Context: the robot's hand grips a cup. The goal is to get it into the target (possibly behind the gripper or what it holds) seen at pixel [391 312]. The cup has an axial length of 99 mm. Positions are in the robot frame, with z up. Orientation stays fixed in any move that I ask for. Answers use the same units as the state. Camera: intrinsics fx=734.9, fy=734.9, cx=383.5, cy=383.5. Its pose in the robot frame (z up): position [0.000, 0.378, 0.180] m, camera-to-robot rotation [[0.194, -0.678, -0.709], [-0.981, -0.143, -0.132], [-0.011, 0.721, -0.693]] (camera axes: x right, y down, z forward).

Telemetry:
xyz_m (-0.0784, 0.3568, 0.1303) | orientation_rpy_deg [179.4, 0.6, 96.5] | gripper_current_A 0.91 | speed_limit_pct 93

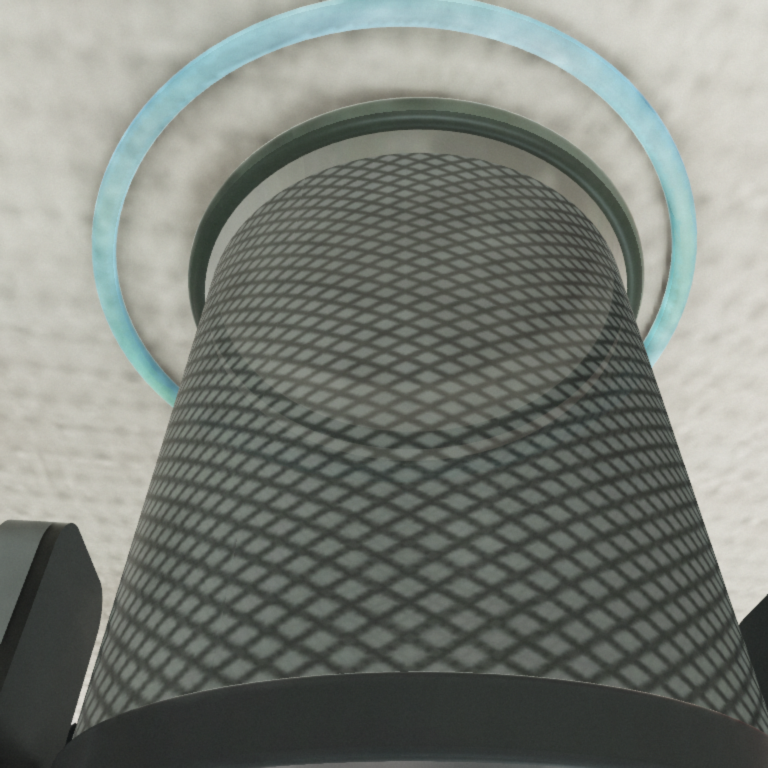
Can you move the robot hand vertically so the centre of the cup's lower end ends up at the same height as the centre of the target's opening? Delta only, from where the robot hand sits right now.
(0.0000, 0.0000, -0.0078)
